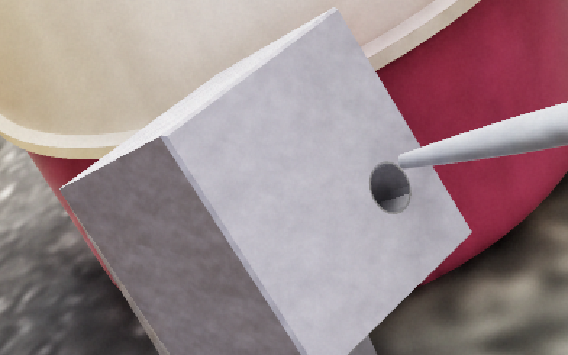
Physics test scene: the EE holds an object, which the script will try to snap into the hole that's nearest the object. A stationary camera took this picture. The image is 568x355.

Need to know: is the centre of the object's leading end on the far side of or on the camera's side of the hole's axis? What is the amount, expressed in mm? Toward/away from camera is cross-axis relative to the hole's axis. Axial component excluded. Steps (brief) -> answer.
Leading end at (403, 161), hole at (390, 187)
Gap along the axis ≈ 2.9 mm
Pushed straight in, it lands at (390, 165)
Its miss has a component of 7.2 px away from the camera
Scale that way ≈ 4.69 px/mm
Offset = 7.2 / 4.69 = 1.5 mm
So: 1.5 mm to the far side
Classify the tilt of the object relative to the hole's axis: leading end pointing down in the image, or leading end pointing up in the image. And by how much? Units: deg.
5° up
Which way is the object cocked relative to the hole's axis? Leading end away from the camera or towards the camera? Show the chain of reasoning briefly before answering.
If it were straight, the object would be seen about 46° from end-on
It's seen about 51° from end-on
Its tail end leans 51 - 46 = 5° away from the camera, so its leading end points towards the camera
So: towards
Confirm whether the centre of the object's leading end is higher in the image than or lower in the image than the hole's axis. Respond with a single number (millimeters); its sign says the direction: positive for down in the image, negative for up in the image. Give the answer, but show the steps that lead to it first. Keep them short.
Leading end at (403, 161), hole at (390, 187)
Gap along the axis ≈ 2.9 mm
Pushed straight in, it lands at (390, 165)
Its miss has a component of 20.5 px up in the image
Scale that way ≈ 6.32 px/mm
Offset = 20.5 / 6.32 = 3.2 mm
So: -3.2
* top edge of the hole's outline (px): (382, 163)
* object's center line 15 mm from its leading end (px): (485, 142)
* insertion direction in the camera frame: [-0.45, 0.13, 0.88]
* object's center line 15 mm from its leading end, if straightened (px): (477, 135)
